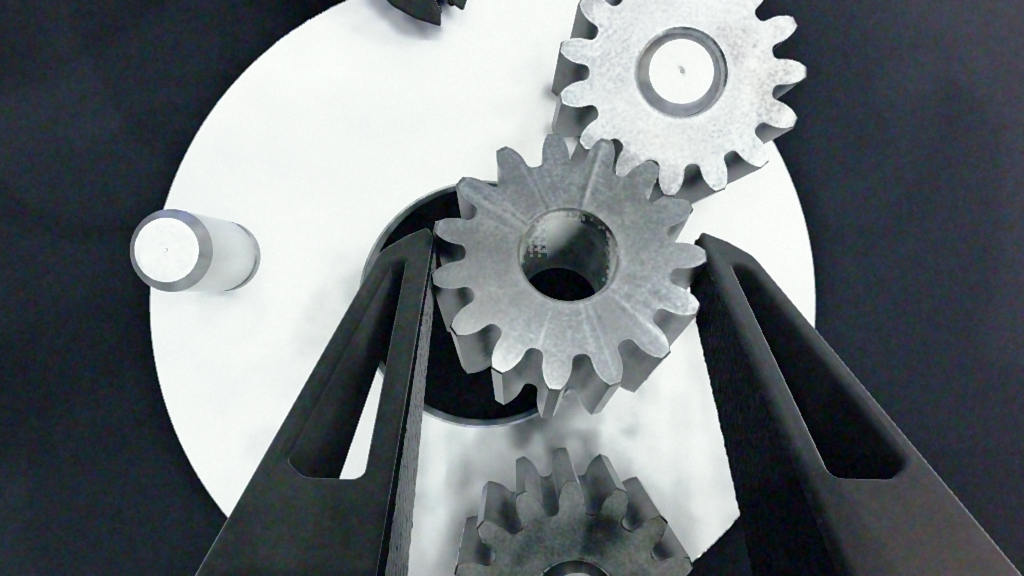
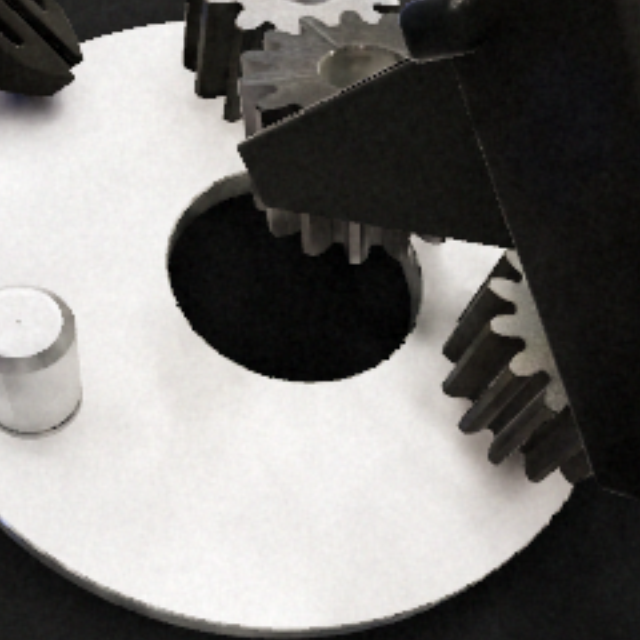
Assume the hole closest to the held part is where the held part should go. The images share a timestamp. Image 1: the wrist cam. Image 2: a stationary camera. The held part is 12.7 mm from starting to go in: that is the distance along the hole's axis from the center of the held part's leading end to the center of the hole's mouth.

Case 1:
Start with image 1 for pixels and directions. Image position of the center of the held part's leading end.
(558, 305)
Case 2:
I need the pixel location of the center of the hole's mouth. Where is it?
(481, 304)
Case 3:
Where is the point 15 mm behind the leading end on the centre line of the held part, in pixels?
(563, 278)
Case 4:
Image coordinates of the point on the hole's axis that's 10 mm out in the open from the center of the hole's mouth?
(479, 305)
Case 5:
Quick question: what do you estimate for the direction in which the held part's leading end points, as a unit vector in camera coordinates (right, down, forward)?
[0.00, 0.32, 0.95]
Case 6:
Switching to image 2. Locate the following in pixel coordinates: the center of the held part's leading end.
(364, 191)
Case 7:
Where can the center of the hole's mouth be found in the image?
(300, 267)
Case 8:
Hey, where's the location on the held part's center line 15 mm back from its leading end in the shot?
(363, 124)
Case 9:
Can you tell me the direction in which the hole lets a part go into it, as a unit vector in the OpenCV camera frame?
[-0.31, 0.48, 0.82]
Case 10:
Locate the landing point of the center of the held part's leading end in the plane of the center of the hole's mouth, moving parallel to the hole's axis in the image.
(349, 229)
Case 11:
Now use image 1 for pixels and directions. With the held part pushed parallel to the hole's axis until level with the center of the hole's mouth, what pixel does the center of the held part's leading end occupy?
(554, 303)
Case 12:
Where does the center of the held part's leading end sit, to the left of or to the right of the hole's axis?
right
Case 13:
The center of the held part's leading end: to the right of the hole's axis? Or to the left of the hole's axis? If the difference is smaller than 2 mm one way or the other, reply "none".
right
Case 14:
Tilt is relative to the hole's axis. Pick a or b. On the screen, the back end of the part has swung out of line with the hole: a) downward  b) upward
b
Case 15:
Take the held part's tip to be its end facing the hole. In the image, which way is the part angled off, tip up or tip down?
Tip down
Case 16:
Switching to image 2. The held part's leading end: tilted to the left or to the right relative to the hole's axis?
right
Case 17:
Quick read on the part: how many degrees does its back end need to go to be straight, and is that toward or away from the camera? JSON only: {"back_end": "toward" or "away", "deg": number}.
{"back_end": "toward", "deg": 9}
